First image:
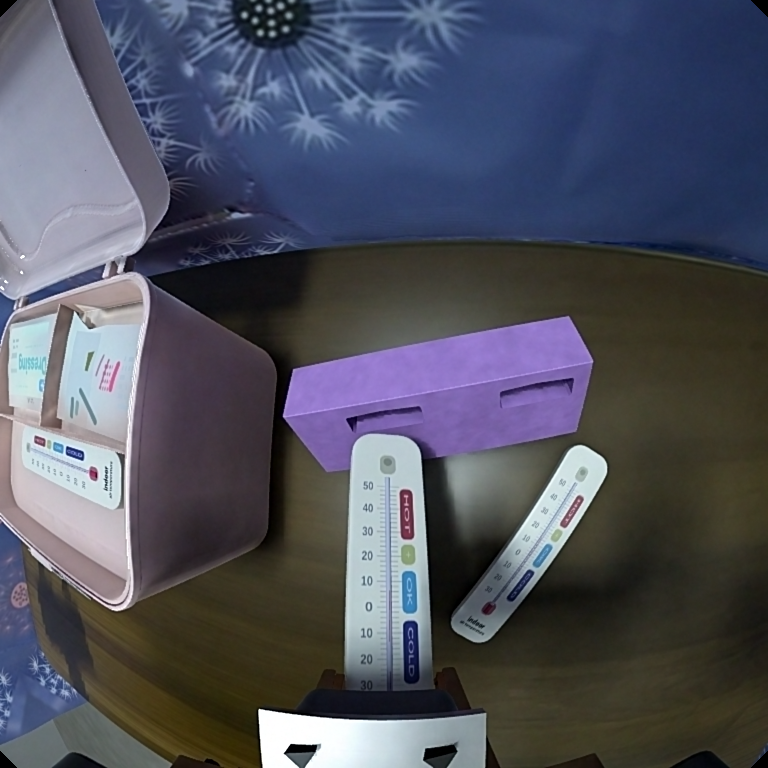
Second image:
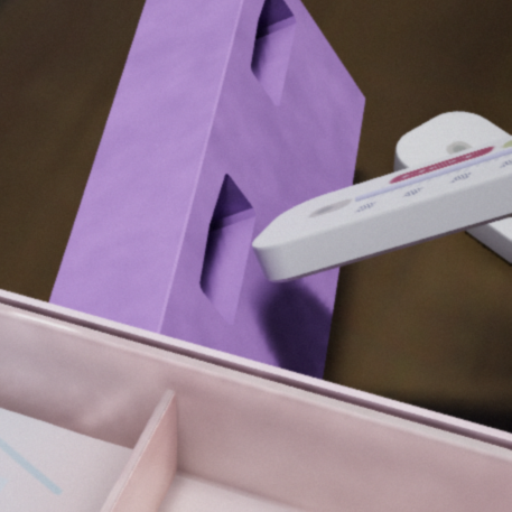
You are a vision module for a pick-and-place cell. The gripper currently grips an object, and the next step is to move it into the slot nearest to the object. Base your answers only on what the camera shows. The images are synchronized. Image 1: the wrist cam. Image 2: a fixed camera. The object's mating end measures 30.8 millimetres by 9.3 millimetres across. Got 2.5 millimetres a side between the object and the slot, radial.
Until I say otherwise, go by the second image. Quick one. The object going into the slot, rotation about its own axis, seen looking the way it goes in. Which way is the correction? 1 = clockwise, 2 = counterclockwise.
2

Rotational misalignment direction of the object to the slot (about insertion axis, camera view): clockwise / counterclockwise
clockwise

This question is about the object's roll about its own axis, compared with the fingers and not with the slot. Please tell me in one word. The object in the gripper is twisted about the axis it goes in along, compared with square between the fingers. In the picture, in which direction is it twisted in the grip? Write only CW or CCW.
CW

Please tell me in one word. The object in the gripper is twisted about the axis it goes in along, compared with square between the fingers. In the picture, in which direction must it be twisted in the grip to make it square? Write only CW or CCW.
CCW

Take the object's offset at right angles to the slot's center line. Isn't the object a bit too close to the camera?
No

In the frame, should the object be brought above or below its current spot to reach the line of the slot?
Above
